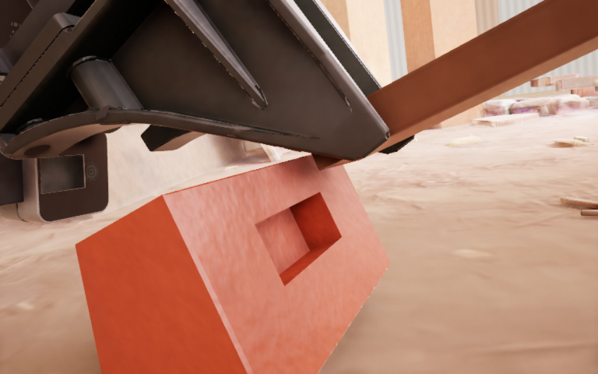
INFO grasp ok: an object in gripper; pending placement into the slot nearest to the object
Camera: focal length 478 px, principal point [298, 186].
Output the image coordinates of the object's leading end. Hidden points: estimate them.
[332, 148]

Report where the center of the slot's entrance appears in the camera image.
[305, 231]

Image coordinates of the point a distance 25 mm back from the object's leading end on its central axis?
[401, 114]

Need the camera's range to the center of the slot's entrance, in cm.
14.4 cm

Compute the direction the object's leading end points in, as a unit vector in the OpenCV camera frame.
[-0.83, 0.39, 0.39]

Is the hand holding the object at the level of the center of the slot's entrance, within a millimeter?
No

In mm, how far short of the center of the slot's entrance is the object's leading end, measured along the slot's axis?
11.7 mm

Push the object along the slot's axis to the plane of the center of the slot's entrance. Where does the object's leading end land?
[304, 163]

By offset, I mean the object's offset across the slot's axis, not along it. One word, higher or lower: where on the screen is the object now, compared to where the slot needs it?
higher

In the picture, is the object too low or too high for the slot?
It's too high in the picture.

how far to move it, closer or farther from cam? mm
closer, 23.3 mm

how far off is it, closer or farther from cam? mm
farther, 23.3 mm

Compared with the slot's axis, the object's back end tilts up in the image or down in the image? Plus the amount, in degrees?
1 degree down

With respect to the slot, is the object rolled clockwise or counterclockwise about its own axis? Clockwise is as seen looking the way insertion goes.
Clockwise

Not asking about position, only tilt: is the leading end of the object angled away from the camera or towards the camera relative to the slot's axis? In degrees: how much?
1 degree towards
